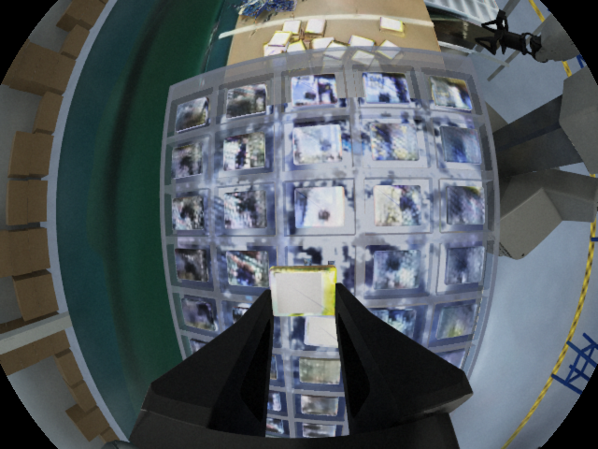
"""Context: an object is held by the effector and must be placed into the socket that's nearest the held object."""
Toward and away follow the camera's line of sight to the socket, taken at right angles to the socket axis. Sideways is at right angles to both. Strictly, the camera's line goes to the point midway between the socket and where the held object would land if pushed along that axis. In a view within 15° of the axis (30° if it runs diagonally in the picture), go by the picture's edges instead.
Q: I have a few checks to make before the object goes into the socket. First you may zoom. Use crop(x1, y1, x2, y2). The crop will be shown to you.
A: crop(250, 210, 390, 350)
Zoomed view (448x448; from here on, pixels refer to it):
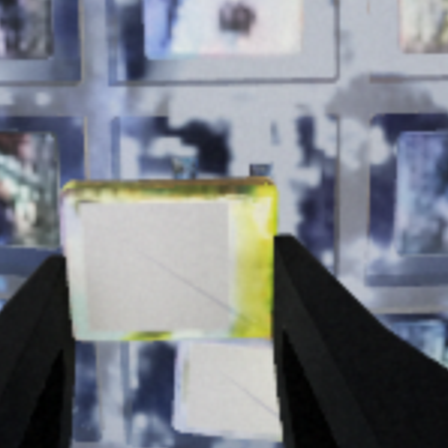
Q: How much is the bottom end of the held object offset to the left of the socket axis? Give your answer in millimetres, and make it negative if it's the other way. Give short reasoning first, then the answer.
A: Leading end at (170, 255), socket at (224, 204)
Gap along the axis ≈ 35.0 mm
Pushed straight in, it lands at (200, 198)
Its miss has a component of 24.2 px to the left
Scale that way ≈ 4.94 px/mm
Offset = 24.2 / 4.94 = 4.9 mm
So: 4.9
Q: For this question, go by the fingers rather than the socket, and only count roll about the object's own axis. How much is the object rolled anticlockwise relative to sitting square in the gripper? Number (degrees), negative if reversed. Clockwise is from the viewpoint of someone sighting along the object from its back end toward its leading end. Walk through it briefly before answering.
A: Across its leading end, its midline runs from (67, 256) to (273, 251)
Square in the fingers, that would run from (67, 257) to (273, 250)
So it's rolled about 1° clockwise
So: -1
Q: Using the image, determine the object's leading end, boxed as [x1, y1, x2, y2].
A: [62, 173, 275, 327]
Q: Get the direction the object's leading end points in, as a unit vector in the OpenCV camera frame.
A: [0.02, -0.14, 0.99]
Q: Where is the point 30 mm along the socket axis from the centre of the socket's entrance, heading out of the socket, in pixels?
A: (205, 252)
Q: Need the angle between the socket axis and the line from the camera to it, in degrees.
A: 16
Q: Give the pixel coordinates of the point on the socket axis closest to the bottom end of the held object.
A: (201, 263)
